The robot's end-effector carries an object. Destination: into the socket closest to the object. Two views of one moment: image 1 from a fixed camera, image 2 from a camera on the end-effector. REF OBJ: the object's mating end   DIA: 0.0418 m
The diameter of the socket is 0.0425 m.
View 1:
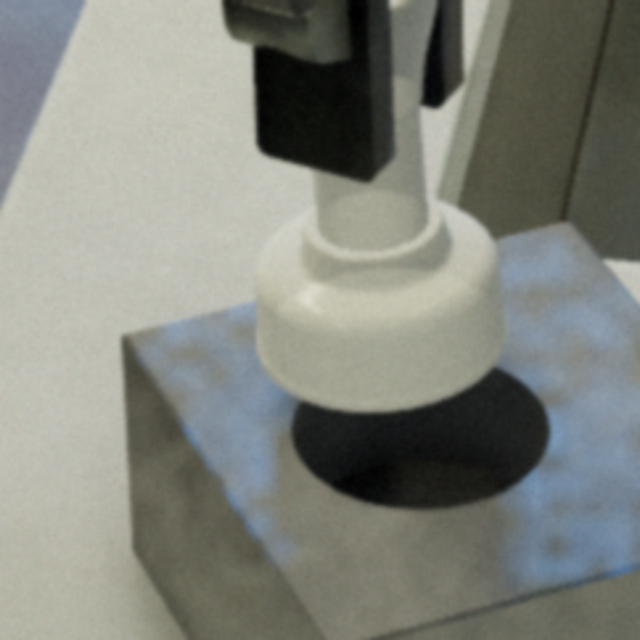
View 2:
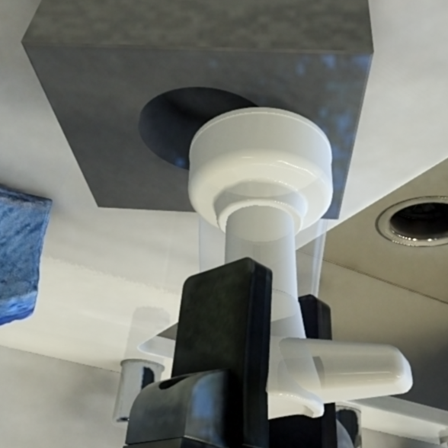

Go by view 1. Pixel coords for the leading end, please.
(382,339)
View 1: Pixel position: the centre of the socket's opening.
(420,429)
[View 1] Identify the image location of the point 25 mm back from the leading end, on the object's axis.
(371,213)
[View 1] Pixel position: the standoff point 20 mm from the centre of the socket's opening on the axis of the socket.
(421,330)
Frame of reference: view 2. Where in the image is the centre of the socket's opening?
(206,134)
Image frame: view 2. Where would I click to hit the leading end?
(260,156)
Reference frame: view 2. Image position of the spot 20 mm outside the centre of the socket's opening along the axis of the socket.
(198,189)
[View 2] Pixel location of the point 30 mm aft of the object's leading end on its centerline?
(259,245)
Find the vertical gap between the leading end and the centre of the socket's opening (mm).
6.9 mm
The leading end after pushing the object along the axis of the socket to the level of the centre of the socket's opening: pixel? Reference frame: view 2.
(261,137)
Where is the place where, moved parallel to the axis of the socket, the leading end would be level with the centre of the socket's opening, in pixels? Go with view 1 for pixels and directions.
(383,372)
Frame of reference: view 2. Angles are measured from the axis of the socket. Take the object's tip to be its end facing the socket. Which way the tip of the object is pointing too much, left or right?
It points too much to the left.
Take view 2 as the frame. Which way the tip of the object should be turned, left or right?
It should be turned to the right.
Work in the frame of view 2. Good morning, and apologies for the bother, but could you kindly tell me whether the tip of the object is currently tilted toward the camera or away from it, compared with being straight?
Away
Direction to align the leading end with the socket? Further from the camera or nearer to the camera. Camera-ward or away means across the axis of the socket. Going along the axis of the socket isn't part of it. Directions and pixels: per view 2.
further
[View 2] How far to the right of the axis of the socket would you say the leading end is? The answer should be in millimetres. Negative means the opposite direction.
16.8
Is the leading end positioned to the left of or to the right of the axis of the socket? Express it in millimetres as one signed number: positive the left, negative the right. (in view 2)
-16.8
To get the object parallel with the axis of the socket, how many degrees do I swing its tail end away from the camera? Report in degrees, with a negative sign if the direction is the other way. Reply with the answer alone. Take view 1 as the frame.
-1
